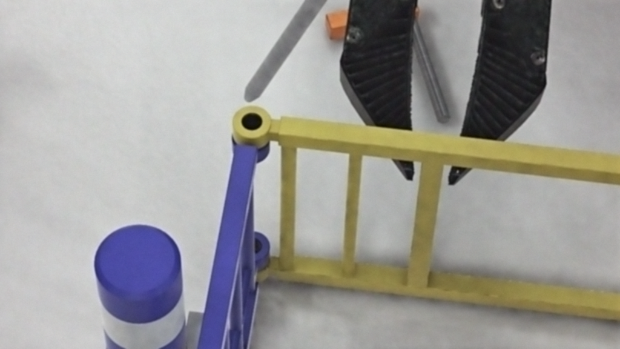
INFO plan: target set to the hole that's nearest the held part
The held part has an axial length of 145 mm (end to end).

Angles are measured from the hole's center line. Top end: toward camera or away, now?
toward

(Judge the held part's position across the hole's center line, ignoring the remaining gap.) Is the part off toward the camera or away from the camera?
toward the camera

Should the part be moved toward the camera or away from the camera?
away from the camera

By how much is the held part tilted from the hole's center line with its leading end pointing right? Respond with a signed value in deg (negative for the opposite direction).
-20
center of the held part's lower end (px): (248, 98)
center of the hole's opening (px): (251, 121)
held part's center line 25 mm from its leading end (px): (273, 62)
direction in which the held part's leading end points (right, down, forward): [-0.36, 0.45, 0.82]
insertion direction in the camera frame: [-0.02, 0.52, 0.85]
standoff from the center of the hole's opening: 27.2 mm
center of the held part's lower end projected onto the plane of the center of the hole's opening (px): (249, 140)
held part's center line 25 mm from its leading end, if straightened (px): (247, 56)
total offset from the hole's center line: 8.2 mm
